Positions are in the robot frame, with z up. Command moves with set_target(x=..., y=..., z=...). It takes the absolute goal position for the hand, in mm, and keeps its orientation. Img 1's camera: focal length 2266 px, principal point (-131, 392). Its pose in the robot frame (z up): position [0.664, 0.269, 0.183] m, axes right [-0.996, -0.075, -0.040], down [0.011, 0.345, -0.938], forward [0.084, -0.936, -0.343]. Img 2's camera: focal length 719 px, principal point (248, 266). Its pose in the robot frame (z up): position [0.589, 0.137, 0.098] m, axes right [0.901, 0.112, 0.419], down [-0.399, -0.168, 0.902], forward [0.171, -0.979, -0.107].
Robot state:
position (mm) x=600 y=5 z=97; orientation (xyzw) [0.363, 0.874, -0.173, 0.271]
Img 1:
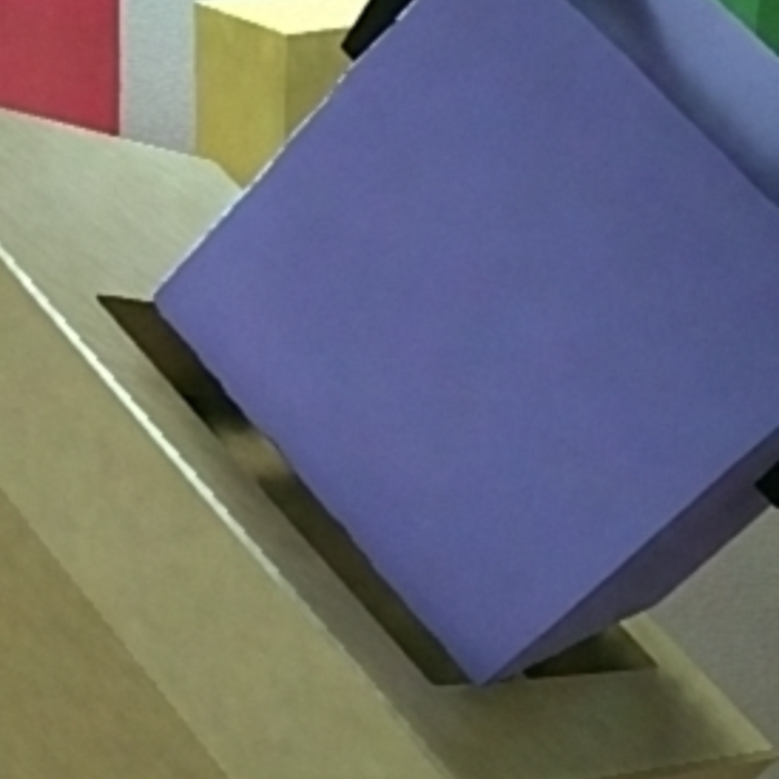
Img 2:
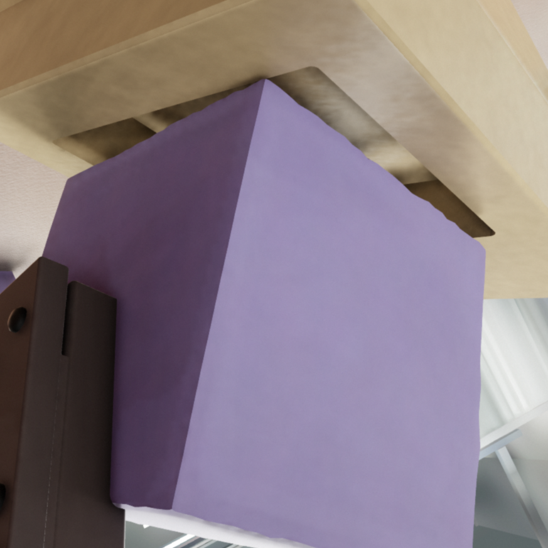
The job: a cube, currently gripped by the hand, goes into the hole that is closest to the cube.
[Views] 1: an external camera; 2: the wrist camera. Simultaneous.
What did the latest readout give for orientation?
[0.363, 0.874, -0.173, 0.271]
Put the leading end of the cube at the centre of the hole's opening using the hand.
set_target(x=603, y=4, z=93)
